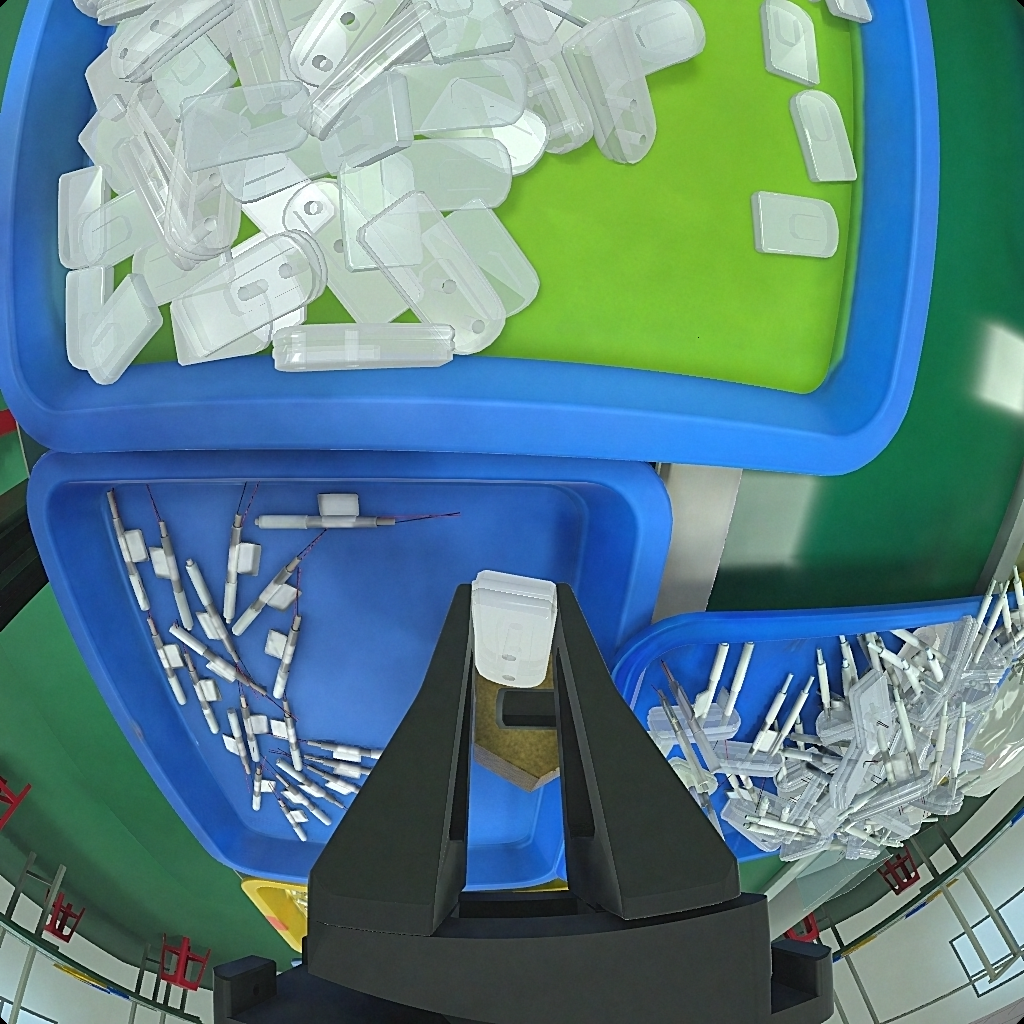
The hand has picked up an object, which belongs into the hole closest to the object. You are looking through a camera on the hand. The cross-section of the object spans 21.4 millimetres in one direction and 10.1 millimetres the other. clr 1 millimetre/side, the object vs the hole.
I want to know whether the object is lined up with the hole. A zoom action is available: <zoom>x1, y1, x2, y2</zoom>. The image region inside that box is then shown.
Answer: <zoom>420, 550, 620, 750</zoom>
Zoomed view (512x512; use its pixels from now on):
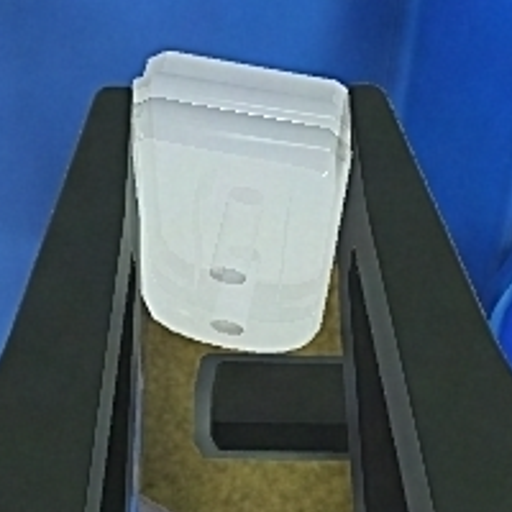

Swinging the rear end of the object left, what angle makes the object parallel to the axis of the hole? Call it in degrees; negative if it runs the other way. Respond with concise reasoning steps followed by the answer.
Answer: Leading end at (235, 314)
30 mm back along its center line: (238, 200)
If it were straight, that would be at (256, 206)
The difference has a component of 18.4 px left
At about 9.66 px/mm, that's 18.4 / 9.66 = 1.9 mm
Its rear end leans asin(1.9 / 30) = 4° that way, so its leading end points right
Answer: -4

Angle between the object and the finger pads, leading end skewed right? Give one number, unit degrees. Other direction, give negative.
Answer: 0

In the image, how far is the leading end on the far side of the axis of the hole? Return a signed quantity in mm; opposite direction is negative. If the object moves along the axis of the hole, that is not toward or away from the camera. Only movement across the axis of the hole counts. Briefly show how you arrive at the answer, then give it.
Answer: Leading end at (235, 314), hole at (303, 406)
Gap along the axis ≈ 8.3 mm
Pushed straight in, it lands at (230, 338)
Its miss has a component of 47.3 px to the far side
Scale that way ≈ 7.2 px/mm
Offset = 47.3 / 7.2 = 6.6 mm
Answer: 6.6

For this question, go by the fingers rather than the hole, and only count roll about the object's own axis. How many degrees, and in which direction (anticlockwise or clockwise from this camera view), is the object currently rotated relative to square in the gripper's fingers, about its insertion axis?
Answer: 13°, clockwise

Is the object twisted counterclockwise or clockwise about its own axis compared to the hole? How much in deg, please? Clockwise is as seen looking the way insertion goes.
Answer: 12 degrees clockwise

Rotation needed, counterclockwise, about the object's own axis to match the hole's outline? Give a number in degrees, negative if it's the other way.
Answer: 12
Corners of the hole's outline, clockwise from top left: (211, 360), (392, 363), (396, 451), (210, 449)
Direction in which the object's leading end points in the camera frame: [-0.01, 0.67, 0.74]
